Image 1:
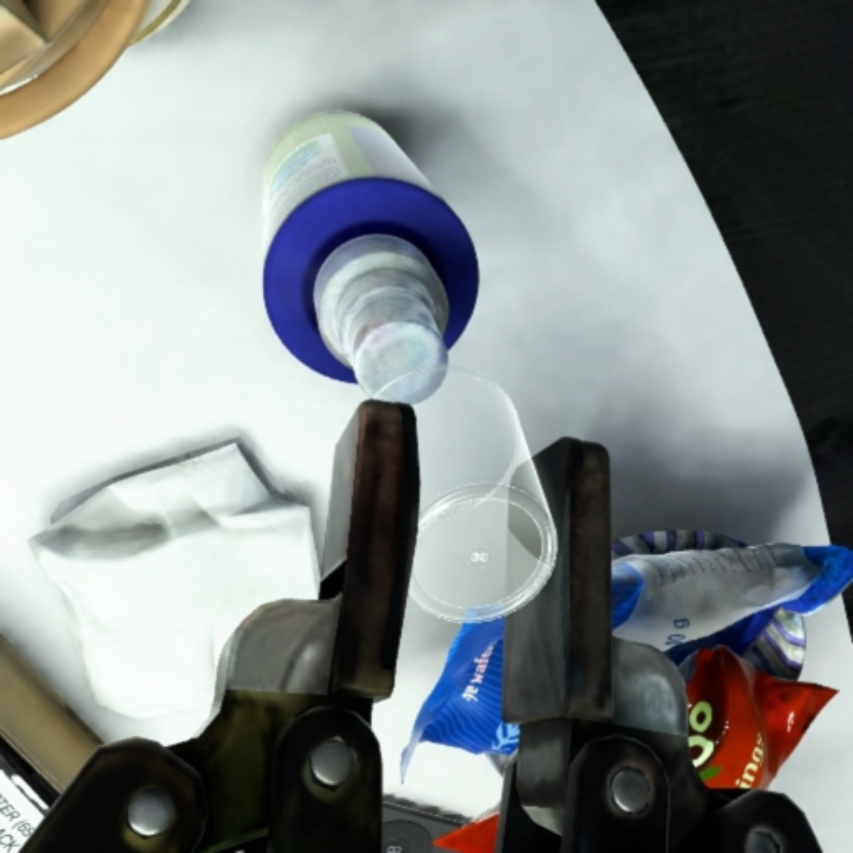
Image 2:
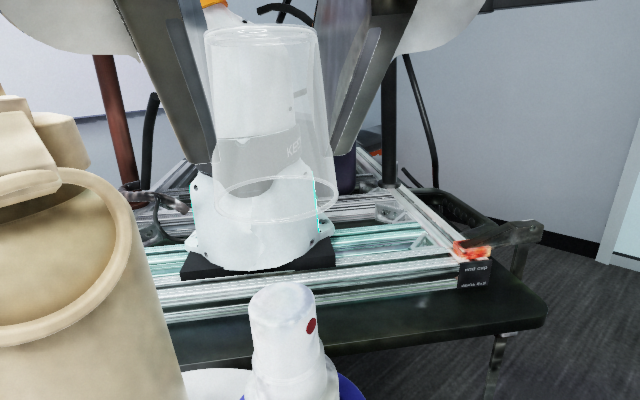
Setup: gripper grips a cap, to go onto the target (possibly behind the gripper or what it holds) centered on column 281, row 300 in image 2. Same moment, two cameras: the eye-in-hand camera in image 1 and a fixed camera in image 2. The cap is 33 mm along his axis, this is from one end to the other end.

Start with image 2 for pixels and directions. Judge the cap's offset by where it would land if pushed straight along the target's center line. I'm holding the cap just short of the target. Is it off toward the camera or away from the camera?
It's off toward the camera.

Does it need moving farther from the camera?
Yes.

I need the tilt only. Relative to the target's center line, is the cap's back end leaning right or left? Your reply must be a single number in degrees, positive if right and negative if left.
0

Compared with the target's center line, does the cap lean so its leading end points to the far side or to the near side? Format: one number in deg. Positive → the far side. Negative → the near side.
1

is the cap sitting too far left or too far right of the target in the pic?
too far right
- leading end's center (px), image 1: (435, 444)
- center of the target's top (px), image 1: (402, 366)
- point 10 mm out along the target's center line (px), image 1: (410, 386)
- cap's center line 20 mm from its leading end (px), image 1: (460, 507)
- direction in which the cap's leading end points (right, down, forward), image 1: [-0.16, -0.42, 0.89]
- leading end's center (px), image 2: (277, 197)
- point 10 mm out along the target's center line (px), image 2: (277, 268)
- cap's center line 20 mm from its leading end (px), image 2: (268, 105)
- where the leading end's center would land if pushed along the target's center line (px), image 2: (289, 303)
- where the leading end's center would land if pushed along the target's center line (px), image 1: (409, 375)
